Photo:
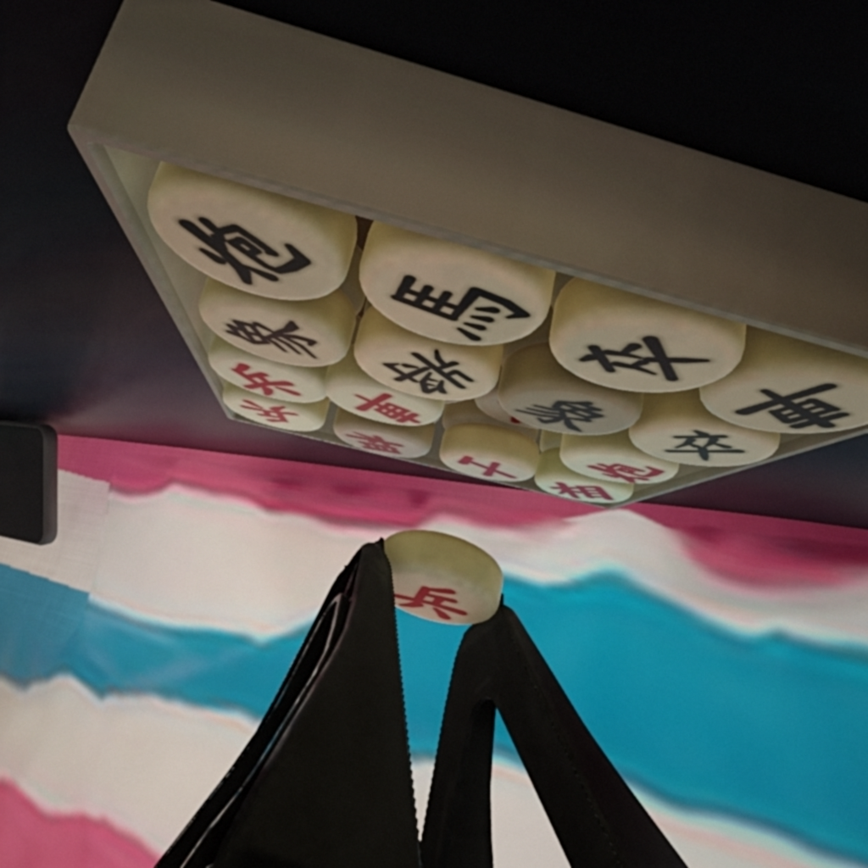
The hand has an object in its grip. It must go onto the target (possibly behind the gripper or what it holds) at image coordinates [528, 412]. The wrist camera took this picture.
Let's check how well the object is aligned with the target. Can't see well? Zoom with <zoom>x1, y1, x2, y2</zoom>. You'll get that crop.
<zoom>220, 220, 650, 650</zoom>
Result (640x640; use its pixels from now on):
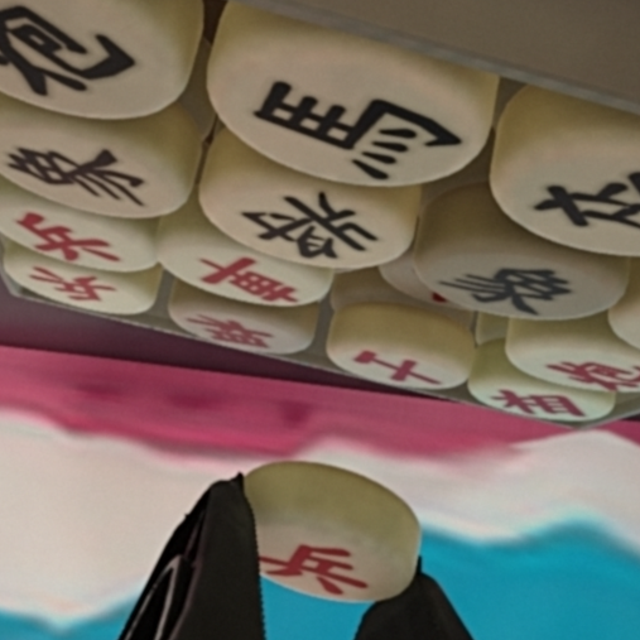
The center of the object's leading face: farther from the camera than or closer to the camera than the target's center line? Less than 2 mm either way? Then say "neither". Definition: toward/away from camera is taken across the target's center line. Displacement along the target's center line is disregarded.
Closer
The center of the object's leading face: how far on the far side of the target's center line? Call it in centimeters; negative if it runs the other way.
-0.7
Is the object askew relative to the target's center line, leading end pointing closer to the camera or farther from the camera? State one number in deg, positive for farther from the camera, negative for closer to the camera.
20
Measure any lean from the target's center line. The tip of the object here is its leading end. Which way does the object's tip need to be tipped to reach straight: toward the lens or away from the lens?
Toward the lens, by 20°.
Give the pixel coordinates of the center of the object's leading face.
[330, 504]
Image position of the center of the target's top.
[458, 285]
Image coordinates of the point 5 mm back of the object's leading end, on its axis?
[322, 536]
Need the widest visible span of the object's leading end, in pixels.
187 px
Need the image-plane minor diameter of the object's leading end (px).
81 px
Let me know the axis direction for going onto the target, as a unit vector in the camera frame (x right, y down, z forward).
[0.20, -0.94, 0.28]
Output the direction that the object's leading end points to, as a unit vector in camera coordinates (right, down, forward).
[0.25, -0.77, 0.59]
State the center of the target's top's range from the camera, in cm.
14.9 cm
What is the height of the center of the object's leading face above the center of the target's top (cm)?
3.8 cm
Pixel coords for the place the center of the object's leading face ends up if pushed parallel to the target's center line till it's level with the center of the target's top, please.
[379, 255]
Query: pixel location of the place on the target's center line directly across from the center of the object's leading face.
[417, 526]
